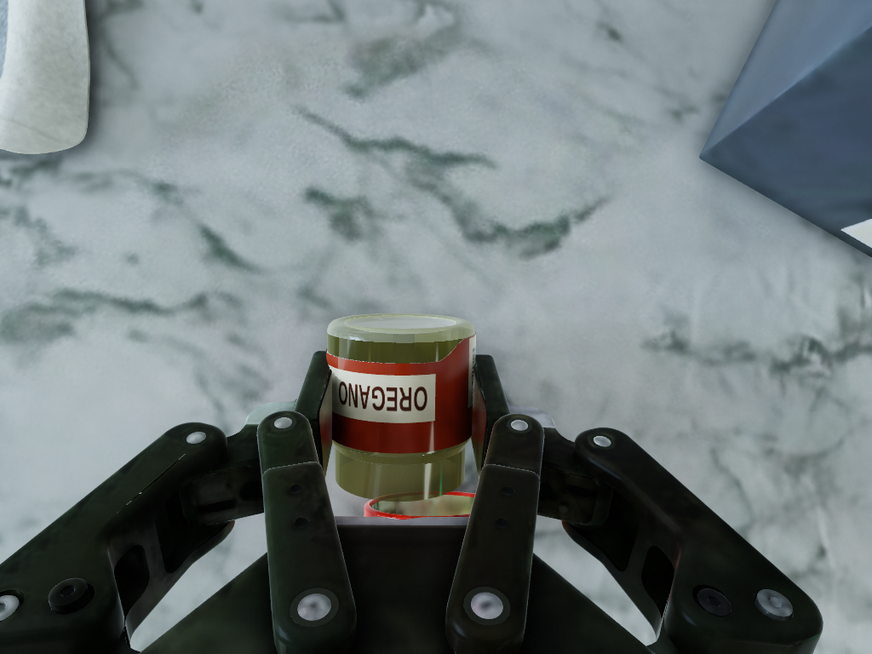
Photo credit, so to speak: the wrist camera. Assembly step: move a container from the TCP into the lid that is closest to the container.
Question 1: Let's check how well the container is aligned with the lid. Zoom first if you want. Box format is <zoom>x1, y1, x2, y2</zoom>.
<zoom>160, 254, 560, 654</zoom>
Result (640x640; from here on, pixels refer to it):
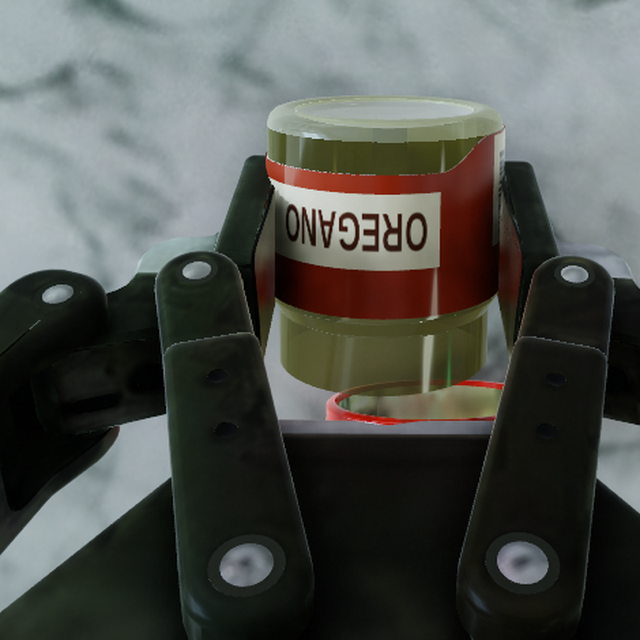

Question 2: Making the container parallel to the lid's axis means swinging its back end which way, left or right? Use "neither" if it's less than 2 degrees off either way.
neither

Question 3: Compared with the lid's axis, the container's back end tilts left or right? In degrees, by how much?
Right, 1 degree

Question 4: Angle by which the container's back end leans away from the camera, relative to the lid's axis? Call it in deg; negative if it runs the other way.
-14

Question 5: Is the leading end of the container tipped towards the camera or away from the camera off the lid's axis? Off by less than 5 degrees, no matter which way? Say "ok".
Away

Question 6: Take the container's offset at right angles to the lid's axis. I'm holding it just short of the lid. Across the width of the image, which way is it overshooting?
To the left.

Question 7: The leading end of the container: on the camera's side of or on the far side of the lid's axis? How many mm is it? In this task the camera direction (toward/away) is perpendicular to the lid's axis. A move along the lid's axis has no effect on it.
Camera's side, 5.3 mm

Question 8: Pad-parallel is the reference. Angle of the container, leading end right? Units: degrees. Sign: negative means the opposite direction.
1
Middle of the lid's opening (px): (436, 398)
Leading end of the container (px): (384, 352)
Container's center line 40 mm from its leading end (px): (385, 150)
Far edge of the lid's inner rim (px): (433, 379)
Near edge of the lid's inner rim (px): (439, 420)
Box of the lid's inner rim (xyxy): [334, 379, 537, 421]
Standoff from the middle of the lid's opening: 9.9 mm
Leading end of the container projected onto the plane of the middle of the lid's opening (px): (384, 404)
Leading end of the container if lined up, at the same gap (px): (435, 348)
